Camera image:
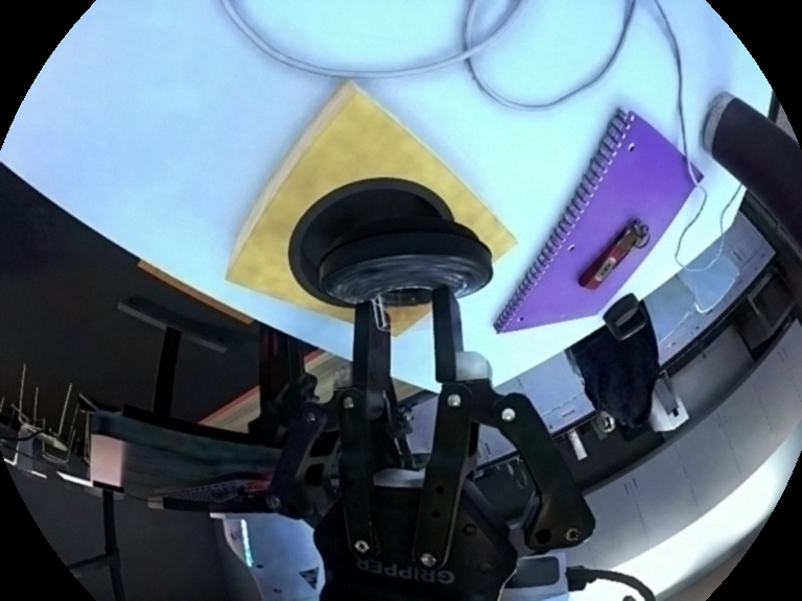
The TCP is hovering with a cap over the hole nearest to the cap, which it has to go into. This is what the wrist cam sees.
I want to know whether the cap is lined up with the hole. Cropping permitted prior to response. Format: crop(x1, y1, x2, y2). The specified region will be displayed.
crop(230, 50, 560, 380)
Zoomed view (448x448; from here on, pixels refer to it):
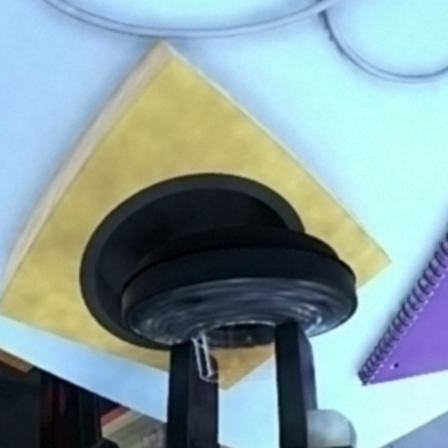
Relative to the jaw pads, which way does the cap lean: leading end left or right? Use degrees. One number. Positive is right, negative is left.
0
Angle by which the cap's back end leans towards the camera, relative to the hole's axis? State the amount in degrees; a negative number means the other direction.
-21
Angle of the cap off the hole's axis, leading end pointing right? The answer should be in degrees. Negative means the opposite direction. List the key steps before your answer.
Leading end at (237, 278)
30 mm back along its center line: (244, 365)
If it were straight, that would be at (263, 347)
The difference has a component of 23.7 px left
At about 3.27 px/mm, that's 23.7 / 3.27 = 7.2 mm
Its back end leans asin(7.2 / 30) = 14° that way, so its leading end points right
Answer: 14
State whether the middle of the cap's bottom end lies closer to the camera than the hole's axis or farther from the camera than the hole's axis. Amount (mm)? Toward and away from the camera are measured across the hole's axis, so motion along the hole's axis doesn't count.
8.8 mm closer
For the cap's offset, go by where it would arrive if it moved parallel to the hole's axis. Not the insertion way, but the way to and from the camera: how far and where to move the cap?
8.8 mm farther from the camera
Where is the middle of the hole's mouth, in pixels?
(197, 278)
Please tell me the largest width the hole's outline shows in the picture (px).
204
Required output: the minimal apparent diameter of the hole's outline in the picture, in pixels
150
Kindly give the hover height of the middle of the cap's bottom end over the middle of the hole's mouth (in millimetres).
15.8
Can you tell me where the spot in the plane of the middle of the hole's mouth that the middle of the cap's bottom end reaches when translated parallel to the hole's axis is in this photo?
(226, 250)
